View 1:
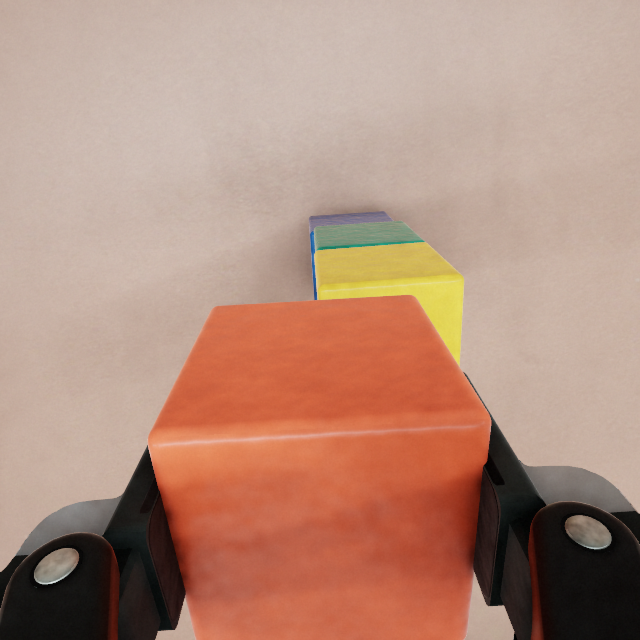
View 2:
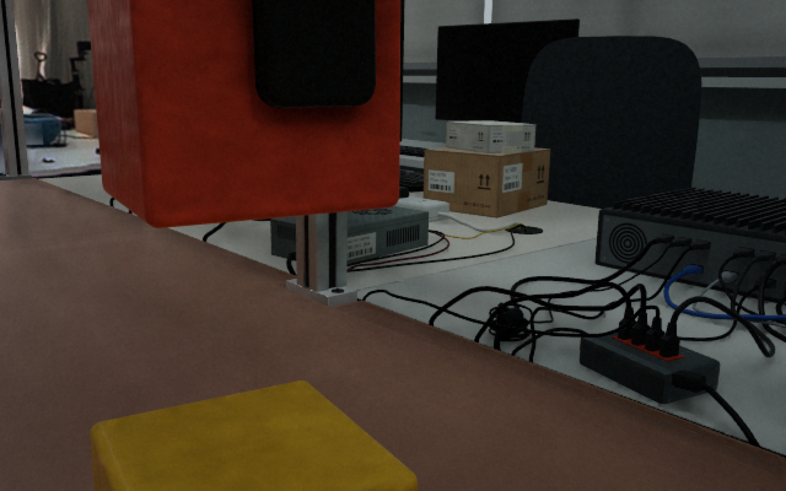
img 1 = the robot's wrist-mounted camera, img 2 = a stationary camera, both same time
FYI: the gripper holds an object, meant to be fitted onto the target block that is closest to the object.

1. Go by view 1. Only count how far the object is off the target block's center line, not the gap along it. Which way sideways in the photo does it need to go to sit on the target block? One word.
right
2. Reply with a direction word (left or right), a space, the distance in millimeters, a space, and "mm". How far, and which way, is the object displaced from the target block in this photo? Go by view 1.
left 24.7 mm
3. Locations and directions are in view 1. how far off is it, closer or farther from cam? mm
closer, 15.6 mm
